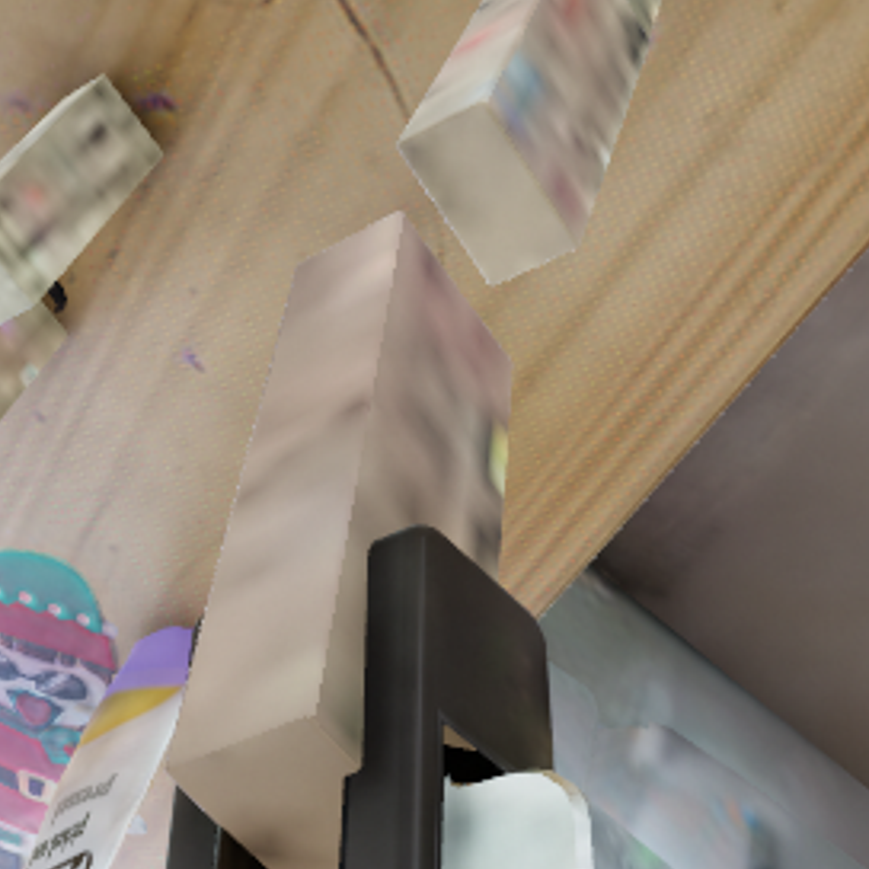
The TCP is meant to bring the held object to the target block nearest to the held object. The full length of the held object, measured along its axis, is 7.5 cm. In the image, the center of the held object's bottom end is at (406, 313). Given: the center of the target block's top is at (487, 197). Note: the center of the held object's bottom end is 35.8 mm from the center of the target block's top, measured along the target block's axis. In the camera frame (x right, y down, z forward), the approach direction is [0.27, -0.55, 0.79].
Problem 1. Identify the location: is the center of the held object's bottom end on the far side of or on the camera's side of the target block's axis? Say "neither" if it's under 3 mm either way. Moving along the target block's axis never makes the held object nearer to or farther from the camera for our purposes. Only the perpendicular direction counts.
neither
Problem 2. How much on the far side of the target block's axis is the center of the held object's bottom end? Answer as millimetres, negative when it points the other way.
-2
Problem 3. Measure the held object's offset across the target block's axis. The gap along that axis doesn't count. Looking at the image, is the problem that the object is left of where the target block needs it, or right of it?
It's left of it.
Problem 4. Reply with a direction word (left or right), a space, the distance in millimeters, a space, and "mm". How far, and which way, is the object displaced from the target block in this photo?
left 3 mm
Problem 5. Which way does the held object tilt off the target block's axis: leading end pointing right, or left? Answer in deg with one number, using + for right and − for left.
-9
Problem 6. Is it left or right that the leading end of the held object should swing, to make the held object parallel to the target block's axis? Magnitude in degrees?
9° right
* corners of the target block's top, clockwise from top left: (391, 145), (484, 96), (582, 248), (489, 290)
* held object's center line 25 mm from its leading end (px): (385, 446)
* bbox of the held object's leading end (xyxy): [294, 206, 515, 411]
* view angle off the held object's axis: 35°
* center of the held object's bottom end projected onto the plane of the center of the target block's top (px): (471, 176)
